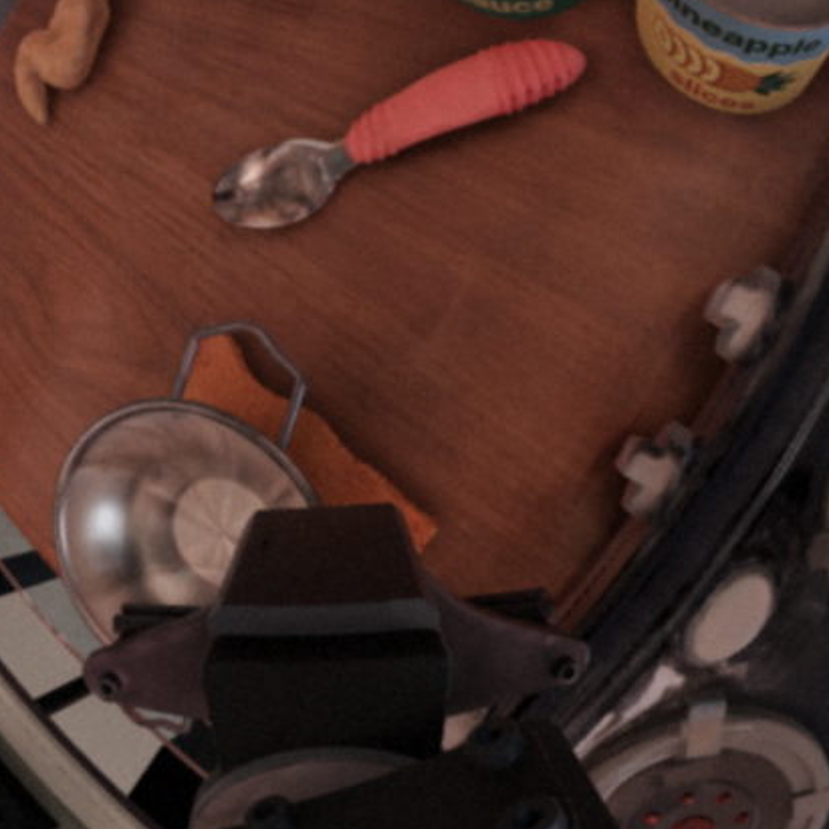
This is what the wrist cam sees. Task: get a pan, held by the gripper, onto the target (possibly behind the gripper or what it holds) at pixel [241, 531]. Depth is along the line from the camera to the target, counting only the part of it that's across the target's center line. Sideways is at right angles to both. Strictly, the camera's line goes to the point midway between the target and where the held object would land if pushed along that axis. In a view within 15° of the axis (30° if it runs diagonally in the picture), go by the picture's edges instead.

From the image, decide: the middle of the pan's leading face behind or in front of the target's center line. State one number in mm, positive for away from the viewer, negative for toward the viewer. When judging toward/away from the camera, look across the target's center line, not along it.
0.4

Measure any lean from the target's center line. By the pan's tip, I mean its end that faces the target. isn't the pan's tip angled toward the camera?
no

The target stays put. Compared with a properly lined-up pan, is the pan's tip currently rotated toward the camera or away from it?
The tip is rotated 5° away from the camera.

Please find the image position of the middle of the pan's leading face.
[224, 533]

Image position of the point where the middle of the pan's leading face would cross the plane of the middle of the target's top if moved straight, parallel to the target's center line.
[238, 527]

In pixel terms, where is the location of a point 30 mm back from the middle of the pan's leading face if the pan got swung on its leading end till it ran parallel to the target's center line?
[169, 555]
